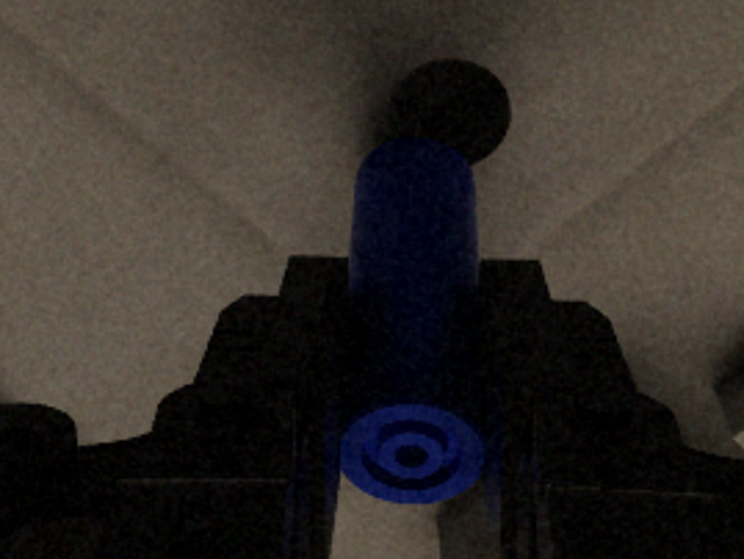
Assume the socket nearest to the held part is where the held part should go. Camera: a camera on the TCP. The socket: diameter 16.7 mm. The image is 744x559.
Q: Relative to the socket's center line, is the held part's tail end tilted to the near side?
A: no
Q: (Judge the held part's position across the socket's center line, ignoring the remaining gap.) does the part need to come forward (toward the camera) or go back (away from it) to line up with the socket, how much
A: forward, 7.1 mm
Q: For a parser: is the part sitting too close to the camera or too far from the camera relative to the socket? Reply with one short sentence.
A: It is too far from the camera.
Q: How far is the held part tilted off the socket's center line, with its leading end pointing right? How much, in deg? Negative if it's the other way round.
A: +4
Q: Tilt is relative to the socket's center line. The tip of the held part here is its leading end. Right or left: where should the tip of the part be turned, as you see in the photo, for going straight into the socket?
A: left
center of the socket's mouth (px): (448, 115)
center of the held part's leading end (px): (414, 184)
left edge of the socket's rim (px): (386, 123)
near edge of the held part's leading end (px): (408, 134)
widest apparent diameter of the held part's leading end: 120 px
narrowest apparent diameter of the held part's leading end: 97 px
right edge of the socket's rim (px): (510, 108)
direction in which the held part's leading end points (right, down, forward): [0.05, -0.56, 0.82]
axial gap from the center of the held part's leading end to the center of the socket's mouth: 5.2 mm
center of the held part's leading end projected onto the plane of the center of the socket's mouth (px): (413, 165)
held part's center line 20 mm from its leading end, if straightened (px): (422, 268)
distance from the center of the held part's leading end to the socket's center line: 9.0 mm
